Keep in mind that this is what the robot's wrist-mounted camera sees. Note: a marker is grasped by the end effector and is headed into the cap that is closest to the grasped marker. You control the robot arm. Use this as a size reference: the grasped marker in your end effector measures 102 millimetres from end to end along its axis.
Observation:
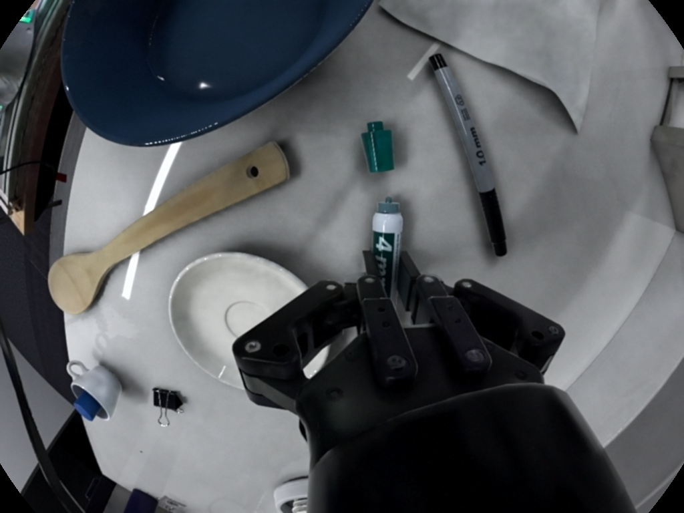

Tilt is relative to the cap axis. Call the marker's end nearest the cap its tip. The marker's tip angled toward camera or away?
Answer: away
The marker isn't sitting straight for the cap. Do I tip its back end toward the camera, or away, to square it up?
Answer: Away
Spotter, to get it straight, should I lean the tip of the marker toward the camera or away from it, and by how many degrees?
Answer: Toward the camera, 6°
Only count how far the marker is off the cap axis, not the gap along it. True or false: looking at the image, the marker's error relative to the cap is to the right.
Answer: True
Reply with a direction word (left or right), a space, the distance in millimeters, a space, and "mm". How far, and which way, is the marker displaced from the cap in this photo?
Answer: right 2.0 mm
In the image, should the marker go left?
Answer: Yes
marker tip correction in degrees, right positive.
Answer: -9
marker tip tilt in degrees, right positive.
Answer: 9
